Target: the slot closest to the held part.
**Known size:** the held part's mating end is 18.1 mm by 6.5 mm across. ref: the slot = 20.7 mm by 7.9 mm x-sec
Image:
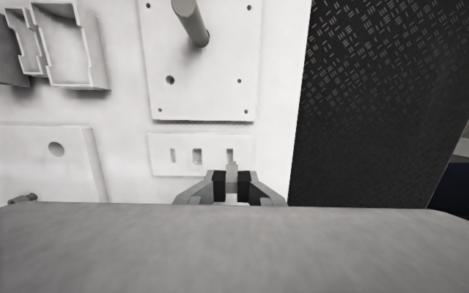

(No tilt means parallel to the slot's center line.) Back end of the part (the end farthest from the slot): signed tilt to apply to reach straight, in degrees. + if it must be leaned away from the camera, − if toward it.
-5°

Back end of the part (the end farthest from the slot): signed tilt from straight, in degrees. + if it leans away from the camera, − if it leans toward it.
5°

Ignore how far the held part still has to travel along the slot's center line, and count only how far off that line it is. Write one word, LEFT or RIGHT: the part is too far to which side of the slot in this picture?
RIGHT
